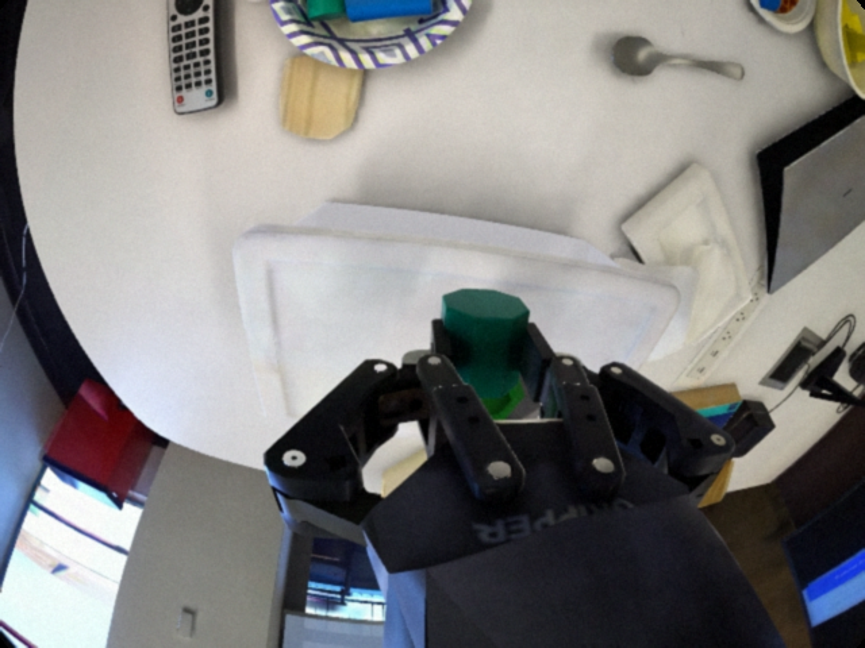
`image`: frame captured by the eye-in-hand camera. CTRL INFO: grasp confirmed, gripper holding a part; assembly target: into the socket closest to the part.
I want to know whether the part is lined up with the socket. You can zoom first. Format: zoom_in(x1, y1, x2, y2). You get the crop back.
zoom_in(350, 240, 580, 470)
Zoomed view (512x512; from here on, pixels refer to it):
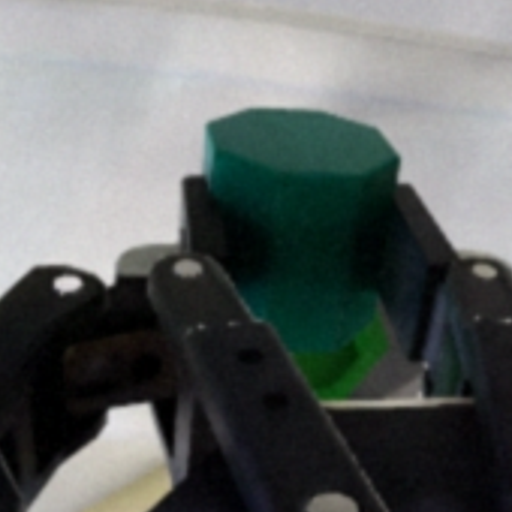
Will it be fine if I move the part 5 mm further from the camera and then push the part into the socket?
No. Tilt the part's rear end 15° nearer to the camera, pivoting on its leading end. Then make that move, and guide it straight in.
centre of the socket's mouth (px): (282, 324)
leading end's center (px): (283, 305)
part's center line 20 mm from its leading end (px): (292, 225)
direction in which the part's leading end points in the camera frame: [-0.05, 0.91, 0.41]
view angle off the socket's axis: 42°
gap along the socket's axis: 12 mm
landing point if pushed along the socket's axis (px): (280, 339)
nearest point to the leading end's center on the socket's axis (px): (285, 289)
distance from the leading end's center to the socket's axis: 5 mm
